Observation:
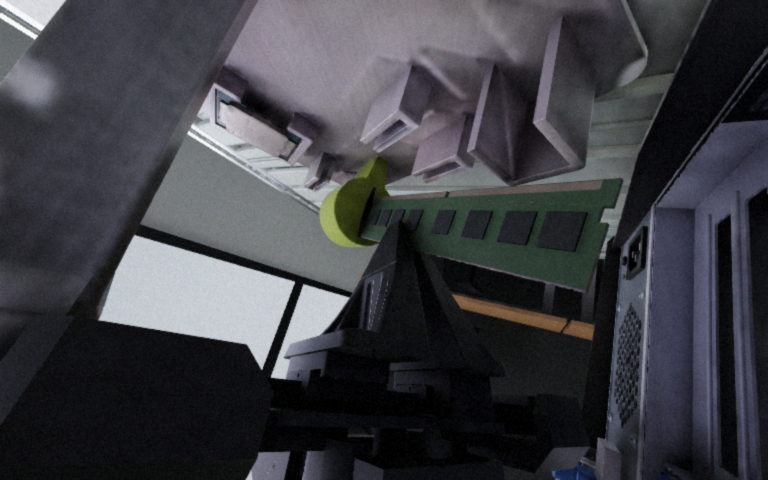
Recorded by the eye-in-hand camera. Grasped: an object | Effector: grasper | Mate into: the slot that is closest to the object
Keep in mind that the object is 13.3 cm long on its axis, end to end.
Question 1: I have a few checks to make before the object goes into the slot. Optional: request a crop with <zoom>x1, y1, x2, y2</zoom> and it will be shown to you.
<zoom>320, 100, 510, 290</zoom>
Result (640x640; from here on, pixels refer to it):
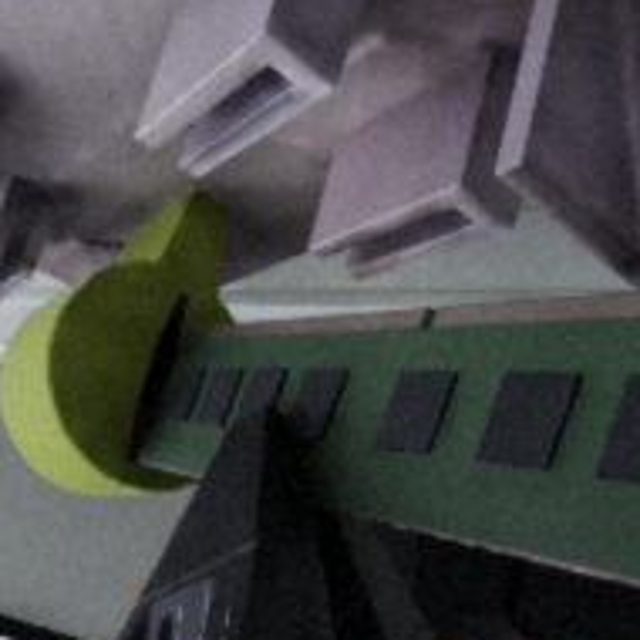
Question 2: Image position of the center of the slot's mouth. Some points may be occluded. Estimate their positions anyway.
(158, 376)
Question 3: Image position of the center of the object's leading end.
(166, 394)
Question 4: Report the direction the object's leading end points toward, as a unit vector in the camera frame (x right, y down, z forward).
[-0.48, -0.11, 0.87]
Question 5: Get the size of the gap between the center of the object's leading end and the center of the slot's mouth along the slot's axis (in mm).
4.8
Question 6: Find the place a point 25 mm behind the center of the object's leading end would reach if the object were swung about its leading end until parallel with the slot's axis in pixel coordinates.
(233, 378)
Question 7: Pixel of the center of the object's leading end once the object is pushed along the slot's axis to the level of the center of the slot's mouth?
(154, 397)
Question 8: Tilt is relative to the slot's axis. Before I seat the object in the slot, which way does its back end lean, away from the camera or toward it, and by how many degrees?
Toward the camera, by 6 degrees.
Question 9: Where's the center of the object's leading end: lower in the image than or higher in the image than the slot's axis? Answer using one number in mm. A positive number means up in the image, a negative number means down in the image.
-4.2
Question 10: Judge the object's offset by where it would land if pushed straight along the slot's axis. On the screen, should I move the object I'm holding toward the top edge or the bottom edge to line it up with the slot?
top
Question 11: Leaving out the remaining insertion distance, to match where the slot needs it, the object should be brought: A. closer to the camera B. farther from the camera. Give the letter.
B
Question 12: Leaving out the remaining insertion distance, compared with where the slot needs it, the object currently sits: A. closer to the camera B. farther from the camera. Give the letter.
A
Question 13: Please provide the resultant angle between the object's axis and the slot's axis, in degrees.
10
